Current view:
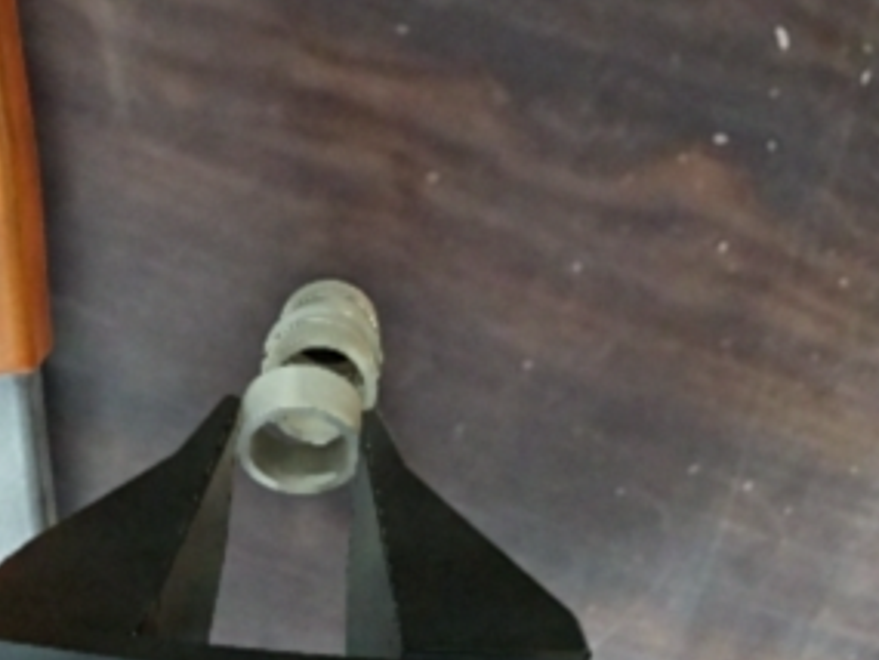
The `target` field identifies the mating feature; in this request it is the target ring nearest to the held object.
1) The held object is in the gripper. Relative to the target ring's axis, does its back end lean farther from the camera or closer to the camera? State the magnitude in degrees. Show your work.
If it were straight, the held object would be seen about 21° from end-on
It's seen about 43° from end-on
Its back end leans 43 - 21 = 22° farther from the camera, so its leading end points closer to the camera
Answer: farther, 22 degrees
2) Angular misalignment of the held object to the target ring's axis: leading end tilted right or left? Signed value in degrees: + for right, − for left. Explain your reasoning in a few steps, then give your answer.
Leading end at [302, 410]
10 mm back along its center line: [299, 450]
If it were straight, that would be at [301, 431]
The difference has a component of 2.1 px left
At about 6.01 px/mm, that's 2.1 / 6.01 = 0.3 mm
Its back end leans asin(0.3 / 10) = 2° that way, so its leading end points right
Answer: 2
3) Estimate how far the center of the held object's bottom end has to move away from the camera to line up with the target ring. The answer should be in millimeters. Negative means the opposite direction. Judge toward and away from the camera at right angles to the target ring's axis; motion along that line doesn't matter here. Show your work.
Leading end at [302, 410], target ring at [319, 390]
Gap along the axis ≈ 9.9 mm
Pushed straight on, it lands at [303, 390]
Its miss has a component of 0.7 px farther from the camera
Scale that way ≈ 5.12 px/mm
Offset = 0.7 / 5.12 = 0.1 mm
Answer: -0.1
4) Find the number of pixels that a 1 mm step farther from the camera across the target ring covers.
5.1
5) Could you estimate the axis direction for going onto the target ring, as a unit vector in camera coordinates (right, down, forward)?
[0.07, -0.18, 0.98]
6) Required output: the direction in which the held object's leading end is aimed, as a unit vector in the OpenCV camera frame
[0.10, -0.53, 0.84]
